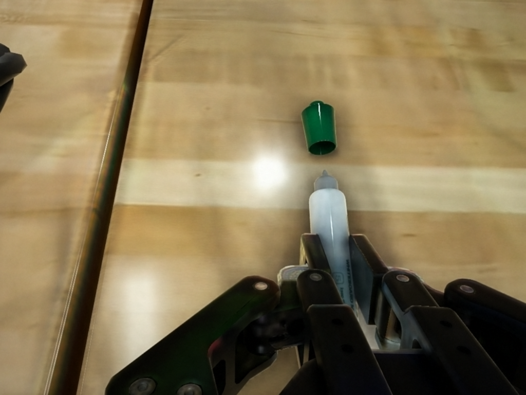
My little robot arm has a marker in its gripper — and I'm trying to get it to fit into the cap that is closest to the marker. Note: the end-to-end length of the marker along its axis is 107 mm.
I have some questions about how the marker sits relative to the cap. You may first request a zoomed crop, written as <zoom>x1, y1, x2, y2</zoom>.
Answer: <zoom>260, 110, 410, 260</zoom>
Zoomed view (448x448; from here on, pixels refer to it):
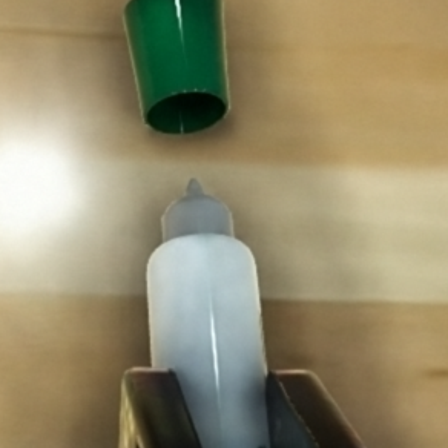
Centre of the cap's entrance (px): (186, 113)
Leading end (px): (193, 179)
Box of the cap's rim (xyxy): [146, 91, 225, 133]
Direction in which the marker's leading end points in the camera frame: [0.01, -0.88, 0.48]
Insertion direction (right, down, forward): [-0.05, -0.92, 0.40]
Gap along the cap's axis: 12 mm
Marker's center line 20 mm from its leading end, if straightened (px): (207, 287)
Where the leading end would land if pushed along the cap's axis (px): (185, 119)

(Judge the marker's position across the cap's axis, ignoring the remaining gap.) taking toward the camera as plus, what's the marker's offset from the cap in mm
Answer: -2 mm

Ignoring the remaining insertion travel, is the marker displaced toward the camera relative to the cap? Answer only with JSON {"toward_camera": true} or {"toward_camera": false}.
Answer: {"toward_camera": false}

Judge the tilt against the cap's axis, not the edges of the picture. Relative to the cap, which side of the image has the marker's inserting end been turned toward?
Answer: Right

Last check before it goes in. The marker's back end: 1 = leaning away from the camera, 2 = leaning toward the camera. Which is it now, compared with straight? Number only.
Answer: 2

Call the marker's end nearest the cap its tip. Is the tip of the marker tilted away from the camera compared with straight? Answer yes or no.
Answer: yes
